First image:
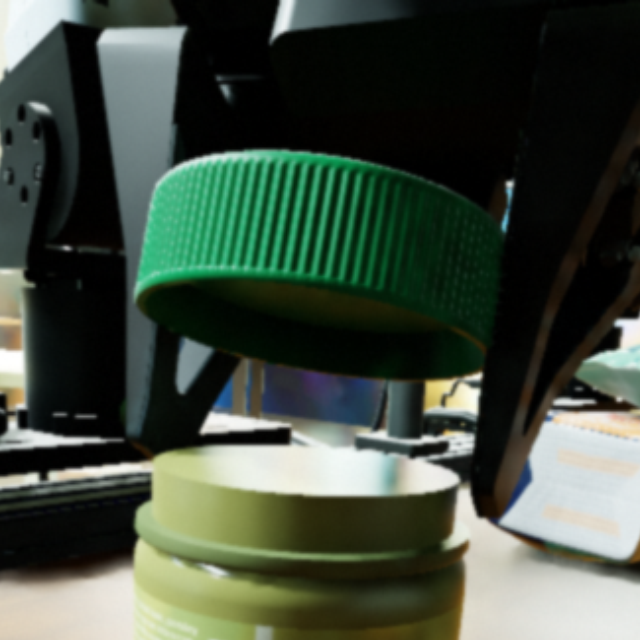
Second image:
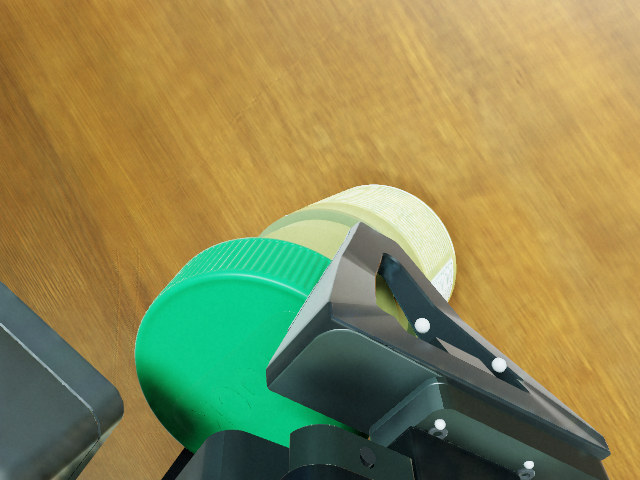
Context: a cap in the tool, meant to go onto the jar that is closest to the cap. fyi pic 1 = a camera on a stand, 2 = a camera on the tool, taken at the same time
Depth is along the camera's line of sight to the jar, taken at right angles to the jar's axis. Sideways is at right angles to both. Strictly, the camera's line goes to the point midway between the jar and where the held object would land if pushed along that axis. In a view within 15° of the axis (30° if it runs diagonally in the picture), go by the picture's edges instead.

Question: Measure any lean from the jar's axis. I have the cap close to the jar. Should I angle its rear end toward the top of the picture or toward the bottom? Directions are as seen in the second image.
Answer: Top
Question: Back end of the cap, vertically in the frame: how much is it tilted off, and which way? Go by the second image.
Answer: 15°, down
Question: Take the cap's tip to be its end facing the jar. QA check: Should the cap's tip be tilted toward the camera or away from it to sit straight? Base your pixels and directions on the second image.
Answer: The tip should be tilted 2° toward the camera.
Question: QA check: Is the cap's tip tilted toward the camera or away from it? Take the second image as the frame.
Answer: The tip is tilted 2° away from the camera.
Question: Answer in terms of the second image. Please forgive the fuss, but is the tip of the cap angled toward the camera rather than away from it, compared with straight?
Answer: No
